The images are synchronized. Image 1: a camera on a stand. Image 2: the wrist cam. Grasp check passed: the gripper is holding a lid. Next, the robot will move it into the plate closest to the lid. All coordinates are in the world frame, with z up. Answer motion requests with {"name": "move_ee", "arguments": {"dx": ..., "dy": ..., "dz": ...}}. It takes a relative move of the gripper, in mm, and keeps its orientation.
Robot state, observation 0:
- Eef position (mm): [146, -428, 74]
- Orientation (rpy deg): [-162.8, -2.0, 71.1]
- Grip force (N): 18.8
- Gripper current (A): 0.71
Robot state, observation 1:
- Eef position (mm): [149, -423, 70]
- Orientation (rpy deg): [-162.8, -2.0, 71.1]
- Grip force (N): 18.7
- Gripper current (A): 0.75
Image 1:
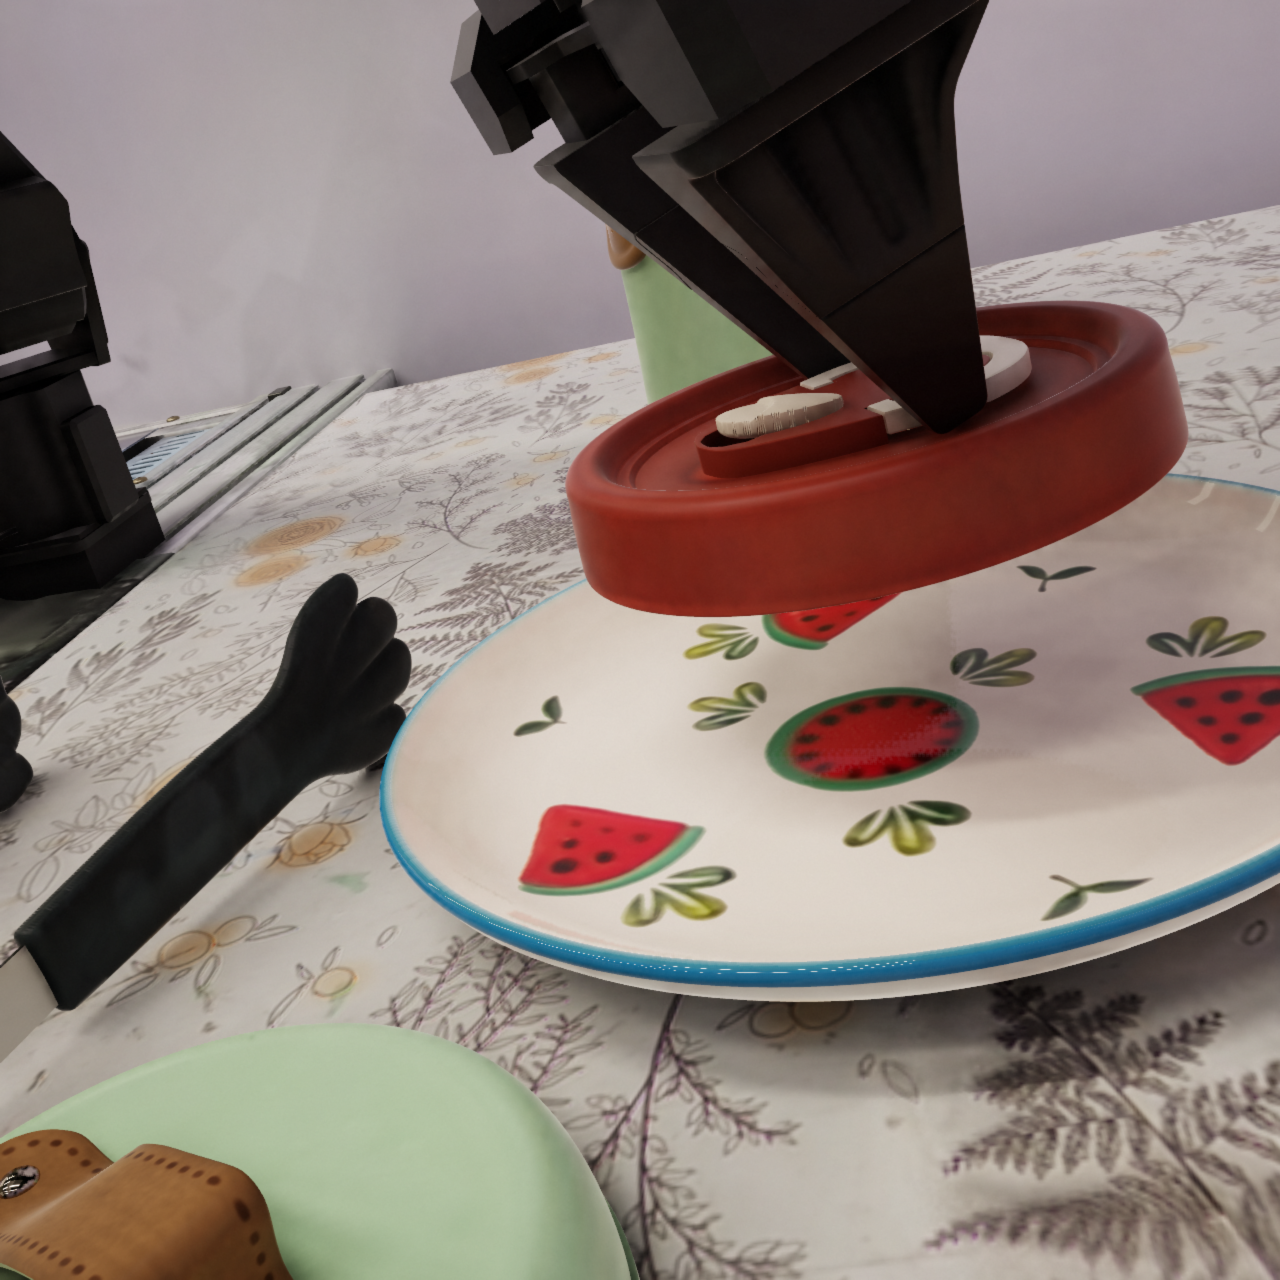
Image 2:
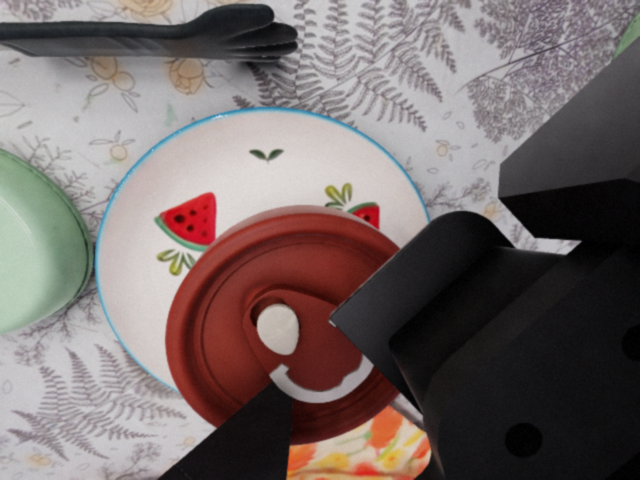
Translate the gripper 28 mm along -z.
{"name": "move_ee", "arguments": {"dx": 0, "dy": 0, "dz": -28}}

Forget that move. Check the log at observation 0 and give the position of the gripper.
[146, -428, 74]

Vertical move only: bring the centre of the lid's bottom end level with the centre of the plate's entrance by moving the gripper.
{"name": "move_ee", "arguments": {"dx": 0, "dy": 0, "dz": -31}}
